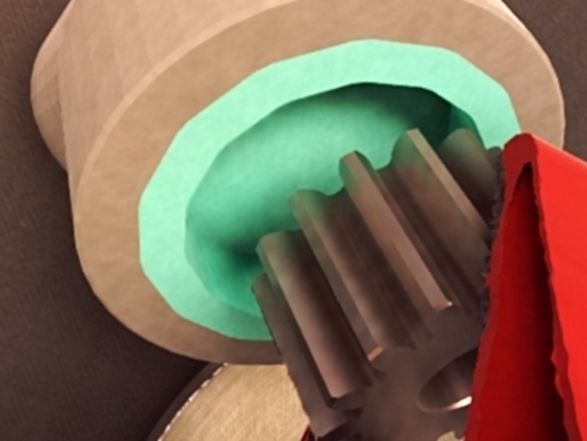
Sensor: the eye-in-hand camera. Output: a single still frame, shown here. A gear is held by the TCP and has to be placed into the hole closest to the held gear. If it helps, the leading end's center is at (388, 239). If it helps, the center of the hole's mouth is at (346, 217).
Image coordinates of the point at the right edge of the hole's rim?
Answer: (488, 150)
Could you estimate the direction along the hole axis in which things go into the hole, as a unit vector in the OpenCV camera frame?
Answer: [-0.36, -0.71, 0.61]
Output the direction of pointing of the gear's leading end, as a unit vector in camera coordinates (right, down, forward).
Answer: [-0.44, -0.72, 0.54]
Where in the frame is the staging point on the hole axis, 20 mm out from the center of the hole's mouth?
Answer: (391, 317)
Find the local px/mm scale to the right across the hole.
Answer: 6.5
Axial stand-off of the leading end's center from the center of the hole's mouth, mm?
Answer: 7 mm
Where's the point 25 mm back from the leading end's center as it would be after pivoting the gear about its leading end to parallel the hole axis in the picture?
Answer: (456, 375)
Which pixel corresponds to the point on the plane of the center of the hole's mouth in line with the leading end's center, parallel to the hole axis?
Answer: (373, 209)
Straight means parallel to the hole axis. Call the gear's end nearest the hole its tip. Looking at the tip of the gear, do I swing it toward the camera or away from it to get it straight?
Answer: Away
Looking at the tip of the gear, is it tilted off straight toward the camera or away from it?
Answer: Toward
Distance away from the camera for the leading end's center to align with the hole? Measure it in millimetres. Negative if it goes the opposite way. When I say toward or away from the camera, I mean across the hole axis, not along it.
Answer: -1
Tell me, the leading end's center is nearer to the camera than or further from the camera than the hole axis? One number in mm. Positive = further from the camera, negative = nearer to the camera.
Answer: 1
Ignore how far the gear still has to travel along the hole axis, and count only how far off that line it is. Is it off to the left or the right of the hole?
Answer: right
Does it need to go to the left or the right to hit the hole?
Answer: left
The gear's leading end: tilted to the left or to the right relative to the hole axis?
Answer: left
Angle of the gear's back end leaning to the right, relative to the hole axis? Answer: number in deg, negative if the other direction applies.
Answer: 3.9
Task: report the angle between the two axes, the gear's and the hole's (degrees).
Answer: 5.9°
